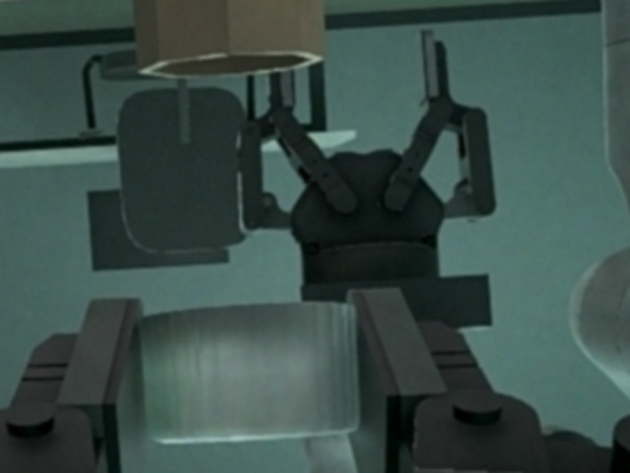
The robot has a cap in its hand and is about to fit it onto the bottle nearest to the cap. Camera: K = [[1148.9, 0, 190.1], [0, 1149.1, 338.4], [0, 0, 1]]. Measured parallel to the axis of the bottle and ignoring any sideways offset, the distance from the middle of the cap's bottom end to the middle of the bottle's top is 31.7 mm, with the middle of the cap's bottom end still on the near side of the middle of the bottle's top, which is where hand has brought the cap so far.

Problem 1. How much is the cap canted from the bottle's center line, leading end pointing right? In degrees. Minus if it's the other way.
0
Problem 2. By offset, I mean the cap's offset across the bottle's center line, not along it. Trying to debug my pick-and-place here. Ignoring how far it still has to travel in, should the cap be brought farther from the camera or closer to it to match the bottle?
Closer
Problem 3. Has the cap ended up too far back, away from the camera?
Yes
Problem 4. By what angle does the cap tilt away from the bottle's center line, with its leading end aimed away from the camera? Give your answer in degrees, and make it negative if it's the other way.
10
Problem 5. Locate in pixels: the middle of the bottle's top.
(231, 65)
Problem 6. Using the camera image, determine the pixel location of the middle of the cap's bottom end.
(247, 312)
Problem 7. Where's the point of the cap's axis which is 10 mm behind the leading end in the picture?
(251, 388)
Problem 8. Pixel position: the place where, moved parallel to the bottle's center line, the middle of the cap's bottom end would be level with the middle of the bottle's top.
(233, 70)
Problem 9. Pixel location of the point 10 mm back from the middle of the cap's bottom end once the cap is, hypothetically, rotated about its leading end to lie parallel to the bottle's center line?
(251, 387)
